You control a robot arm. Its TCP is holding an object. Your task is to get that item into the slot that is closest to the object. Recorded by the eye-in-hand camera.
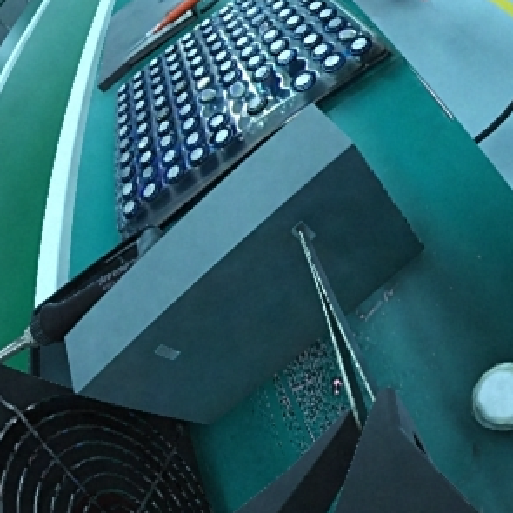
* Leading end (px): (303, 234)
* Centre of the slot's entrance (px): (303, 233)
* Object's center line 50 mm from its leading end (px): (361, 383)
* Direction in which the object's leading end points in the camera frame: [-0.36, -0.80, 0.47]
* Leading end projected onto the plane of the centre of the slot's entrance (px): (296, 225)
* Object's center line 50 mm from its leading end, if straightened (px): (391, 356)

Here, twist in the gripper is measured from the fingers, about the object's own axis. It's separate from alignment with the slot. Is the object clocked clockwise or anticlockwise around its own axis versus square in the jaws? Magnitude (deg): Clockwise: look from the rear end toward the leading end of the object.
Unclear from this view: somewhere between 21 degrees clockwise and 11 degrees anticlockwise. I'd look again from closer, or from another side.

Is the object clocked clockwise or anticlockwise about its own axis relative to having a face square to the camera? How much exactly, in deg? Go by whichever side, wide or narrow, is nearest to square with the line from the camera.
Can't tell exactly from this view: somewhere between 7 degrees clockwise and 25 degrees anticlockwise. I'd look again from closer, or from another side.

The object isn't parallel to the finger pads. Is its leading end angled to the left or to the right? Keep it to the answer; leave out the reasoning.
Left

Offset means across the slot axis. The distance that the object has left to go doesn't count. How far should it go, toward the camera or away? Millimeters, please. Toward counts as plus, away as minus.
-5.0 mm

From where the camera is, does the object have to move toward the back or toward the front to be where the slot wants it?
back

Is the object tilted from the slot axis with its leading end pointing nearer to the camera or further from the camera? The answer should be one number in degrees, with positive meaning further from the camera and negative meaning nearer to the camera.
-11

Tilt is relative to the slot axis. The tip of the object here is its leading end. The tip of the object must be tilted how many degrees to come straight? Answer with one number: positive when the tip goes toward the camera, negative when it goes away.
-11°

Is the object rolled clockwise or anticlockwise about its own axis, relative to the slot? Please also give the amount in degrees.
Hard to tell from this view: somewhere between 22 degrees clockwise and 10 degrees anticlockwise. A closer look or another angle would help.

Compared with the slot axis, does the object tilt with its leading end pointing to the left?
No

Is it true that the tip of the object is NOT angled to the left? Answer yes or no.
yes
